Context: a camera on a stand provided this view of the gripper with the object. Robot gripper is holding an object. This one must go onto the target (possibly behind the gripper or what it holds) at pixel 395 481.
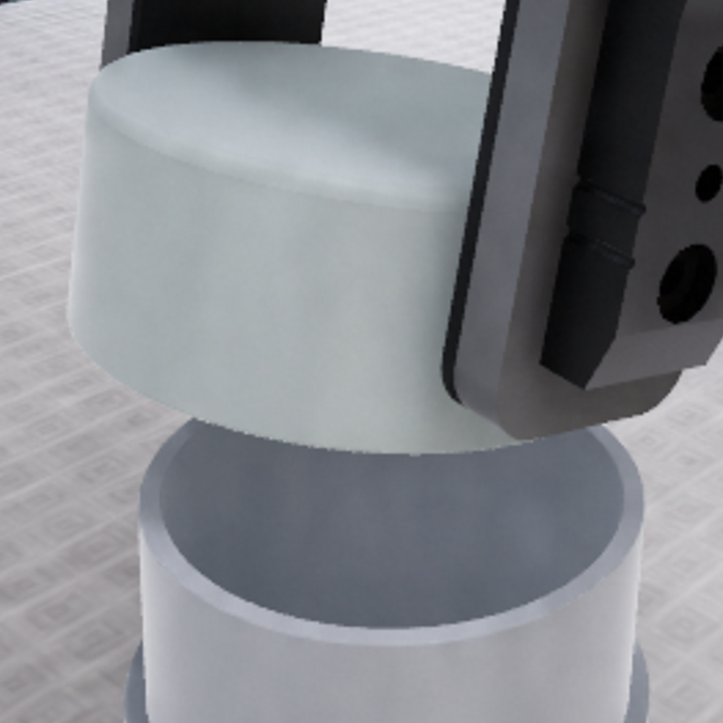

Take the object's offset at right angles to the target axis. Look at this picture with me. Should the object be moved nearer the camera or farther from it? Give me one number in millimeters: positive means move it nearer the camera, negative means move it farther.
+12.6 mm
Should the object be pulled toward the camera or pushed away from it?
pulled
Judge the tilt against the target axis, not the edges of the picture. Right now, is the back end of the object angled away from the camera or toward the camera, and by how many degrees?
Away from the camera, 6 degrees
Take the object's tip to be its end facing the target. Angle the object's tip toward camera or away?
away
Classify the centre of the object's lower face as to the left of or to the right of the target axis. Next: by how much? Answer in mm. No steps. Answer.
4.5 mm left
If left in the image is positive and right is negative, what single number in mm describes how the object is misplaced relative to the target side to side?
+4.5 mm
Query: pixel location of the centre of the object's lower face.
(349, 331)
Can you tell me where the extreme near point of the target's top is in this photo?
(397, 644)
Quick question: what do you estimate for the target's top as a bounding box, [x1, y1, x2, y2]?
[137, 361, 640, 641]
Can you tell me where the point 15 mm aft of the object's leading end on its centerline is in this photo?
(370, 181)
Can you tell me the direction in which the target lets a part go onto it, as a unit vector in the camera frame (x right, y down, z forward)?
[-0.05, 0.93, 0.35]
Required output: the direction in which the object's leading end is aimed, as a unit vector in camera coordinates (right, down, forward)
[-0.16, 0.96, 0.24]
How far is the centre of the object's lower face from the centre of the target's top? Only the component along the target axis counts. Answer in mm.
8.6 mm
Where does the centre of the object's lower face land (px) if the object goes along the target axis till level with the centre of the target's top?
(348, 410)
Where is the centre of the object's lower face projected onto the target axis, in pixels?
(397, 398)
